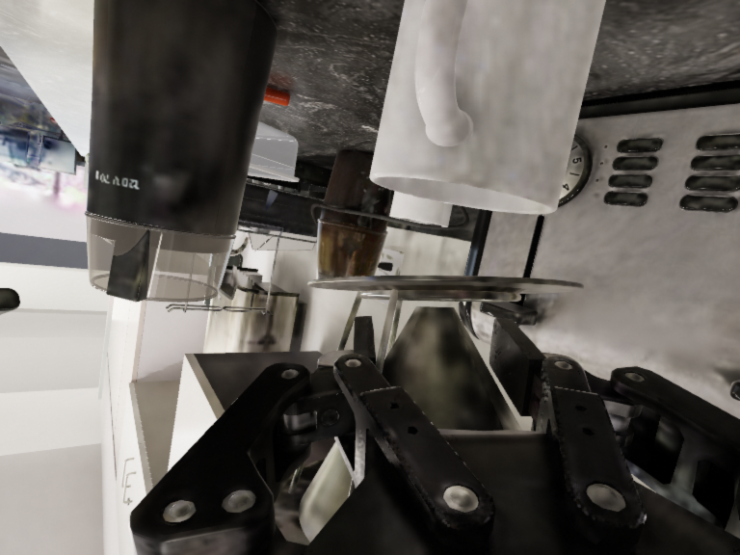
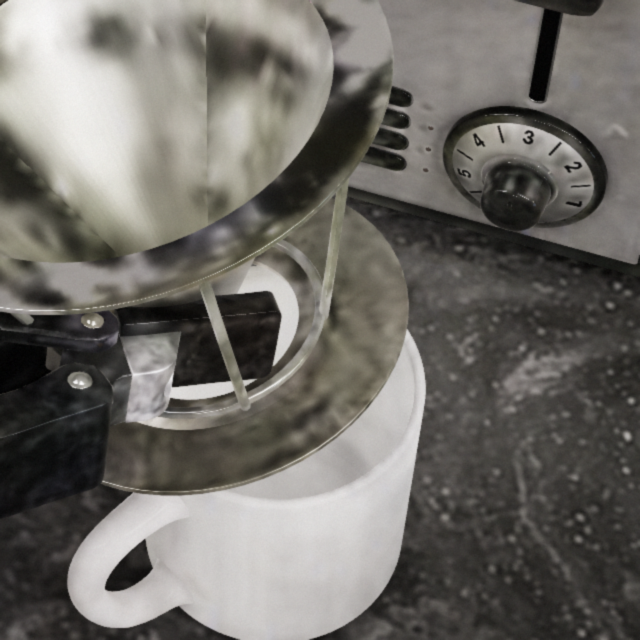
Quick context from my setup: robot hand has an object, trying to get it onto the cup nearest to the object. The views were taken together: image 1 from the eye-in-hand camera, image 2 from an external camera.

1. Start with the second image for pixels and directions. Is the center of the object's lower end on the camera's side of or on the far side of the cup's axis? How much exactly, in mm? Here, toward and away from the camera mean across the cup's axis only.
Camera's side, 11 mm

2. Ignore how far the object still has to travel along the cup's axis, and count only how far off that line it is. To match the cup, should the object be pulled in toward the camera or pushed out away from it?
Pushed out

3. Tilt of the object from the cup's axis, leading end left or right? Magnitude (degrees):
Right, 13°

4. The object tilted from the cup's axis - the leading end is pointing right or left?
Right

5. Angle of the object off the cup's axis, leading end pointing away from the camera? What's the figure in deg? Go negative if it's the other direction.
-6

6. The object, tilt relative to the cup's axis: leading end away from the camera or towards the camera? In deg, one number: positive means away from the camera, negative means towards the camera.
-6
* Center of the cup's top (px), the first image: (458, 196)
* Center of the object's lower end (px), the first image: (438, 285)
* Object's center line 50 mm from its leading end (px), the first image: (436, 416)
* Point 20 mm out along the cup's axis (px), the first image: (448, 242)
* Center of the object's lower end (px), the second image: (209, 331)
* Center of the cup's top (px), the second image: (279, 379)
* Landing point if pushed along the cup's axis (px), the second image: (210, 412)
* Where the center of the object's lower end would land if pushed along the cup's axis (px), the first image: (458, 190)

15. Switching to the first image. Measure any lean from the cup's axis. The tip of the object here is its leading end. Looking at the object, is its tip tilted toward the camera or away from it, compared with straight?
away

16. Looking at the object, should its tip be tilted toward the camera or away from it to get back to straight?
toward
